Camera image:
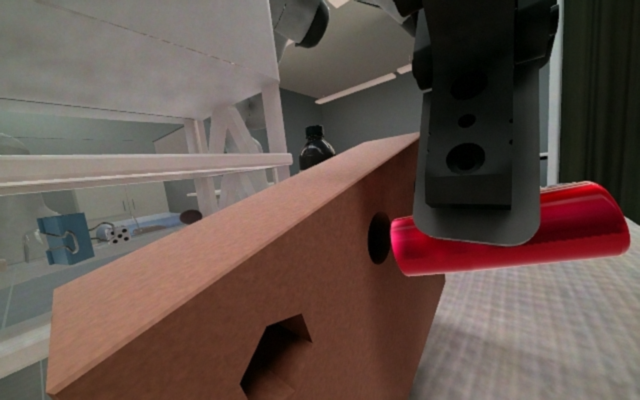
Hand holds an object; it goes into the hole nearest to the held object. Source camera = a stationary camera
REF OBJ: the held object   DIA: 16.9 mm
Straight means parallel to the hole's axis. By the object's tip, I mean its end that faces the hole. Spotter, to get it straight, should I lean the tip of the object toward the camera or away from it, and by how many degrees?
Away from the camera, 2.3°
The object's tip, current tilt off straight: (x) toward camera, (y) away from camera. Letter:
x
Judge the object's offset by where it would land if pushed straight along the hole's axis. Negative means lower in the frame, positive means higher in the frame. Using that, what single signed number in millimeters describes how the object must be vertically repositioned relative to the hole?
+2.0 mm
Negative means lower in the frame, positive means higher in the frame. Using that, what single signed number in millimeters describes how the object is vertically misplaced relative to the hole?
-2.0 mm
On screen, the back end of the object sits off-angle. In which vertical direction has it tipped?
Up
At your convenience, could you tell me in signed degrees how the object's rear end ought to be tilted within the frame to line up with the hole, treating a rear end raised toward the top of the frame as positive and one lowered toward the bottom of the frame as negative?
-16.2°
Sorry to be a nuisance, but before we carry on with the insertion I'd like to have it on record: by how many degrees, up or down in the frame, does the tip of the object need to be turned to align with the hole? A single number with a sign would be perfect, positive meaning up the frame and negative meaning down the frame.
+16.2°
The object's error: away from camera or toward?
Toward the camera.
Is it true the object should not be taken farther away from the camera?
No
